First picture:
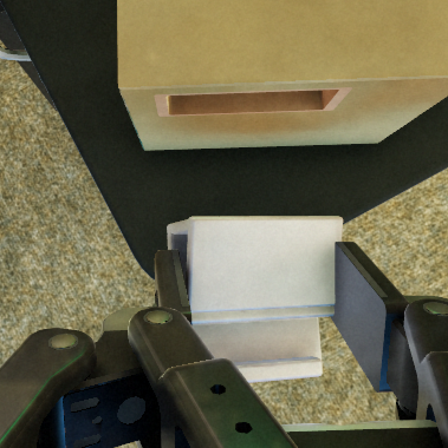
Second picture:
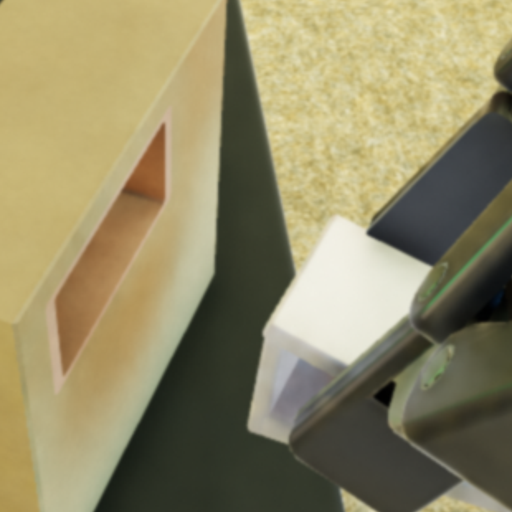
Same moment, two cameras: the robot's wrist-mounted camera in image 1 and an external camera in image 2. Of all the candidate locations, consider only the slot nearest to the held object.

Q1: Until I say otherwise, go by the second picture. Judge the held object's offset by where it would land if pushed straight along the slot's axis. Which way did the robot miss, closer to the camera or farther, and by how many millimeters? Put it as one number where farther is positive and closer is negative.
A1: +3 mm

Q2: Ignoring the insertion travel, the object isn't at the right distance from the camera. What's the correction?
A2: Bring it closer to the camera.

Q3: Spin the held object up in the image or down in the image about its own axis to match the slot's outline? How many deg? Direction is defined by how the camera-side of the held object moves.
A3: 21° down

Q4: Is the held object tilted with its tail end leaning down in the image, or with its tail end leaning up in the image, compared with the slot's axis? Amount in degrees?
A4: 1° up

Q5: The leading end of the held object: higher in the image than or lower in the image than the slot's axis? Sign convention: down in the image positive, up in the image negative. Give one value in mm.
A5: 2

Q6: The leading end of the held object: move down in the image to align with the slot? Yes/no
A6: No

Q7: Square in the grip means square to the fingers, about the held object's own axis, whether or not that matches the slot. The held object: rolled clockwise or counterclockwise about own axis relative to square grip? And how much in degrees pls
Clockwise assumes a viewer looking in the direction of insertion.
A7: 16° clockwise
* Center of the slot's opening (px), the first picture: [248, 103]
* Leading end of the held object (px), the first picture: [253, 218]
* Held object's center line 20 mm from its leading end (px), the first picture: [258, 294]
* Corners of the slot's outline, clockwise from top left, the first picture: [165, 95], [340, 89], [323, 109], [168, 115]
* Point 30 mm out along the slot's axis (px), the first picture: [253, 213]
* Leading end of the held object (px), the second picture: [289, 313]
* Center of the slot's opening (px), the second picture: [115, 245]
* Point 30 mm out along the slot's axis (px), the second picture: [284, 297]
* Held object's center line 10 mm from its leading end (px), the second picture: [349, 331]
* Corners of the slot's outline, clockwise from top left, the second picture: [164, 119], [164, 201], [62, 379], [54, 298]
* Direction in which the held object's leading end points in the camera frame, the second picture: [-0.92, -0.27, 0.28]
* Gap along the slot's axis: 31 mm
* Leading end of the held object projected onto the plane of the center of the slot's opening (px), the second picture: [116, 259]
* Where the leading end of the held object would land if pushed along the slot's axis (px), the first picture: [248, 106]
